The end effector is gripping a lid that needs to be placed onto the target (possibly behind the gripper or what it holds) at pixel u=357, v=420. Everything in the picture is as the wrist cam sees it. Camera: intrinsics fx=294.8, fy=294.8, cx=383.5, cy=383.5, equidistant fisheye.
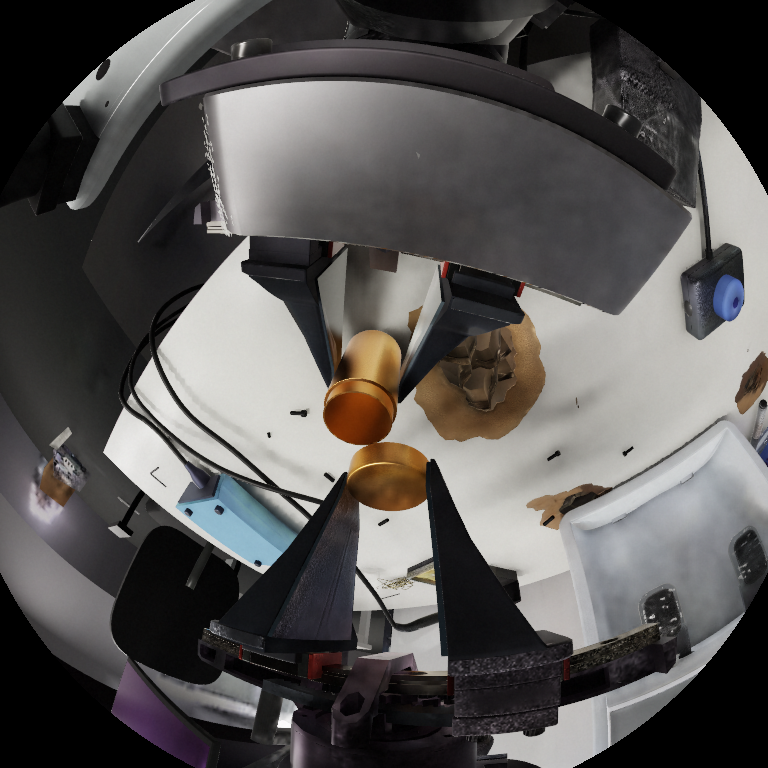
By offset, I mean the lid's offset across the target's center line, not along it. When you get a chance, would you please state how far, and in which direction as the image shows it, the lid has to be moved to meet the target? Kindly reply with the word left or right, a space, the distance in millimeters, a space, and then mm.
left 17 mm
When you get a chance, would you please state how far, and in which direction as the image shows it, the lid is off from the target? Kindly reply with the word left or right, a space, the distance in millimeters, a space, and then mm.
right 17 mm
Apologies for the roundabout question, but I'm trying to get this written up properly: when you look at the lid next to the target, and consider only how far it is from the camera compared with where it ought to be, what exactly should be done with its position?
Move it closer to the camera
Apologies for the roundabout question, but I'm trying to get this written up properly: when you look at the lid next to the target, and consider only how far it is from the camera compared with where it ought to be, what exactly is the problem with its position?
It's too far from the camera
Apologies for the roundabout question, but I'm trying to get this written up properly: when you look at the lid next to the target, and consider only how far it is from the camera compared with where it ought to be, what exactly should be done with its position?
Move it closer to the camera
